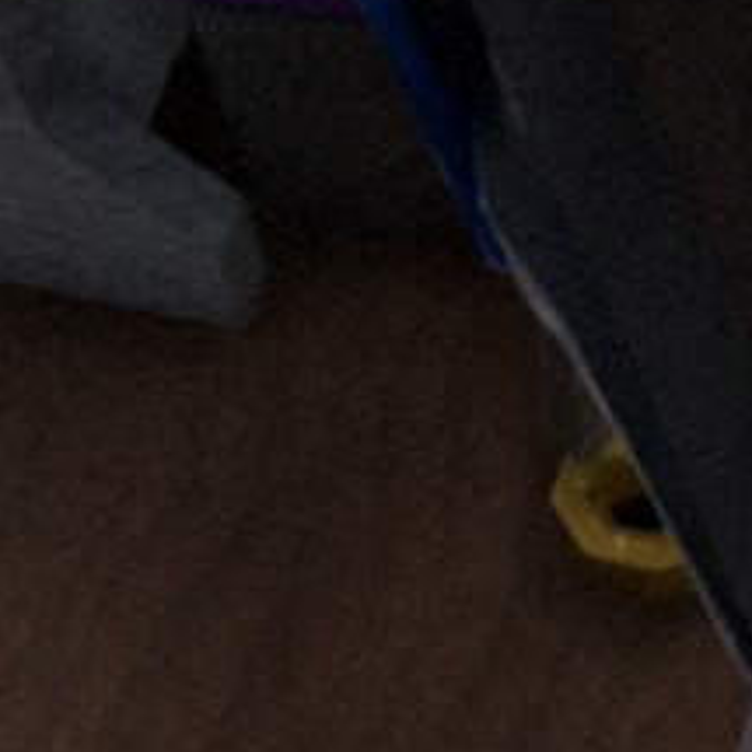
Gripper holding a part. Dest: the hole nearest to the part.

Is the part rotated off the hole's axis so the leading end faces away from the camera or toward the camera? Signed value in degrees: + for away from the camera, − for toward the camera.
0
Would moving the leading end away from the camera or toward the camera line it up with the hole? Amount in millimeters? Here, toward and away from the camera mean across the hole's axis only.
toward, 3.1 mm
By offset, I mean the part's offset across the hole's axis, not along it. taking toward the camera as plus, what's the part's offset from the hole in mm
-3.1 mm
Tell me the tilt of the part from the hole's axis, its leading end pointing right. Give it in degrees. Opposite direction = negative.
-1
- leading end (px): [586, 457]
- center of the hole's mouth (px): [643, 490]
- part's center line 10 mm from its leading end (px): [583, 407]
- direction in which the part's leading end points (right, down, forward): [0.33, 0.50, 0.80]
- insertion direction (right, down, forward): [0.34, 0.50, 0.80]
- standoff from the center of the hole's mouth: 1.1 mm
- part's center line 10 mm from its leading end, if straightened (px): [581, 407]
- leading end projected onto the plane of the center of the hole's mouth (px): [586, 463]
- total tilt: 1°
